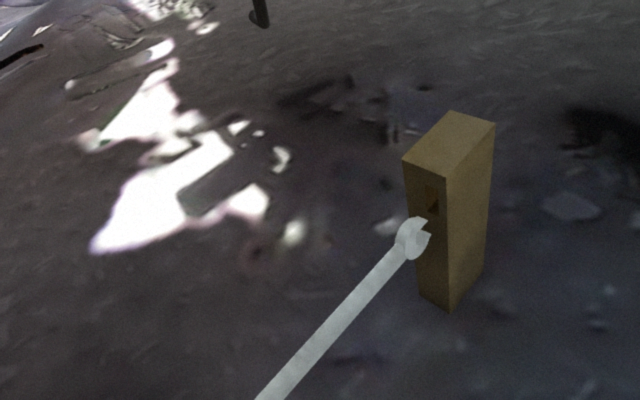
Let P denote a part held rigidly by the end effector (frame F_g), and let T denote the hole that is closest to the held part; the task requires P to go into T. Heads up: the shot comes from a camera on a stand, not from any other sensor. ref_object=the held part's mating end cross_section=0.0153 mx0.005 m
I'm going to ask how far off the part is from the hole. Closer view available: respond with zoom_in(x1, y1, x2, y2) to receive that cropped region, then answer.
zoom_in(280, 110, 490, 320)
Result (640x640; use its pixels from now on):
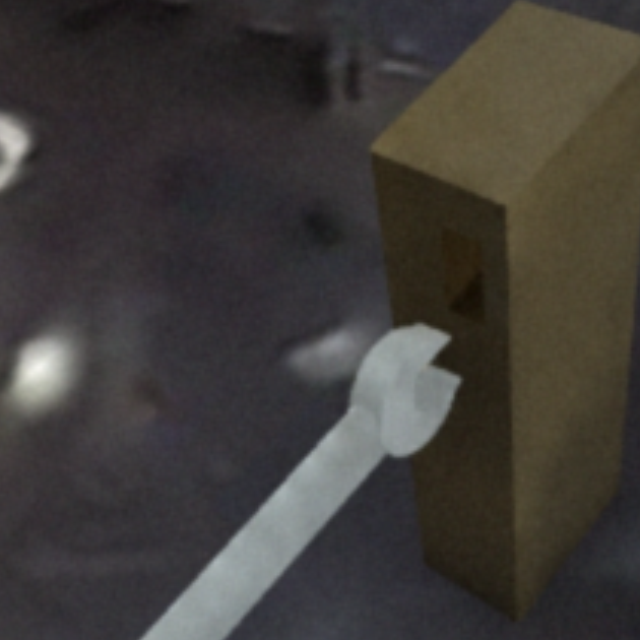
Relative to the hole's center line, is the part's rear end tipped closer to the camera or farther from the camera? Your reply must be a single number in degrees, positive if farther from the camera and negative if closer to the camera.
-0.4
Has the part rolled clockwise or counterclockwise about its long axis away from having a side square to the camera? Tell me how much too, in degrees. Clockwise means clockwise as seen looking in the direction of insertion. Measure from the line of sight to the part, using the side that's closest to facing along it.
Counterclockwise, 34.1 degrees
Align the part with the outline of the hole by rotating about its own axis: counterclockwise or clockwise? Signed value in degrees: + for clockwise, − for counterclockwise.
8.0
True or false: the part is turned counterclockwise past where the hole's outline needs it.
True
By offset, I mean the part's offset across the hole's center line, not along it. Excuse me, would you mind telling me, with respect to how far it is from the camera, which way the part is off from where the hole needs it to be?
Too far from the camera
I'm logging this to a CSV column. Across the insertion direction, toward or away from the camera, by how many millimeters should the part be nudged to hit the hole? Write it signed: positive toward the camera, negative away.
5
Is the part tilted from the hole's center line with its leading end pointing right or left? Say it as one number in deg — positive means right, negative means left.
0.3
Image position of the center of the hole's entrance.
x=463, y=277
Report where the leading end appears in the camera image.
x=440, y=350
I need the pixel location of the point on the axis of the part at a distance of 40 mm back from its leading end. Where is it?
x=233, y=583
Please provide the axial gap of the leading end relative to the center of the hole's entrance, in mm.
7 mm
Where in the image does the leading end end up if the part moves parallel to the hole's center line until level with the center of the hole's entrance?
x=473, y=313
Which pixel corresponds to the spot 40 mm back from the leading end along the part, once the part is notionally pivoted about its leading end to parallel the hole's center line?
x=234, y=584
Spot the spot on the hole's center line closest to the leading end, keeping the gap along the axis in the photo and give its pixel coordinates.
x=429, y=314
